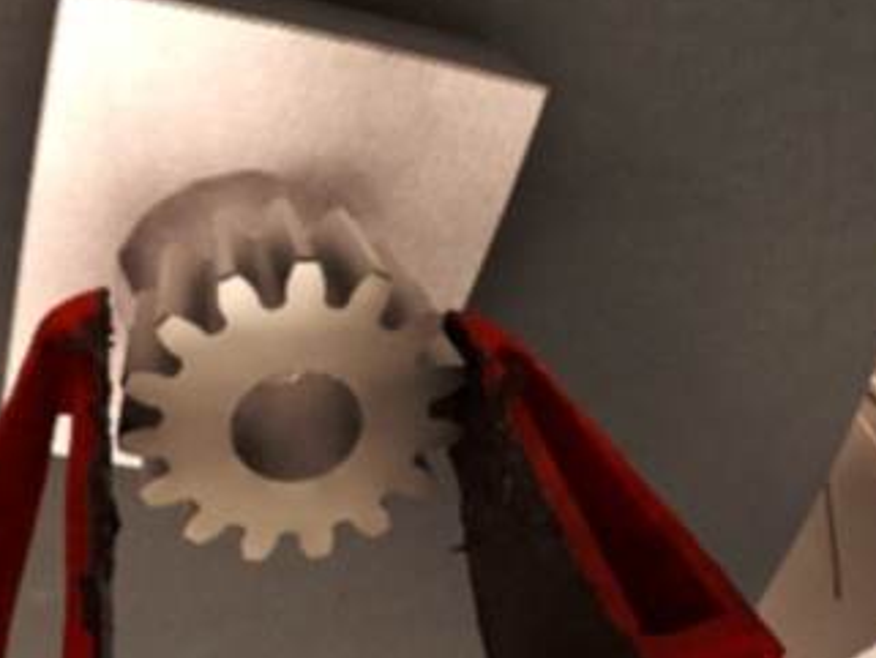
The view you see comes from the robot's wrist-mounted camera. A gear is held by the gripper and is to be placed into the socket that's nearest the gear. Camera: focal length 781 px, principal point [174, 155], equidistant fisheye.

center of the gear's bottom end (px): [275, 337]
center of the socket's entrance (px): [244, 289]
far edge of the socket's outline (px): [262, 388]
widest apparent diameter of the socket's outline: 259 px
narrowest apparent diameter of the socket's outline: 218 px
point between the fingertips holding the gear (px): [283, 346]
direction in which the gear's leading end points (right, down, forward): [0.02, -0.20, 0.98]
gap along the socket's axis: 21.3 mm
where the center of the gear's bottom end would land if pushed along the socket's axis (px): [260, 264]
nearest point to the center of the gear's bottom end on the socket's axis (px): [256, 365]

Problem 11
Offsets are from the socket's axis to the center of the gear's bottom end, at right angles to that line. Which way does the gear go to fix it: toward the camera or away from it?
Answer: Away from the camera, 4.5 mm.

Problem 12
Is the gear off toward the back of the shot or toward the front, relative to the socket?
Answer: Toward the front

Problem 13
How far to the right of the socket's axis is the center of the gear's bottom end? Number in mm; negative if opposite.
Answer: 3.5

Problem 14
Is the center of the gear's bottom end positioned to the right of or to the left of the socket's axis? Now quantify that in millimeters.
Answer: 3.5 mm right

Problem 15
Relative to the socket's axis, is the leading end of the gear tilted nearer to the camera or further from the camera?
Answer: further
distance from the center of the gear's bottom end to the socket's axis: 5.7 mm
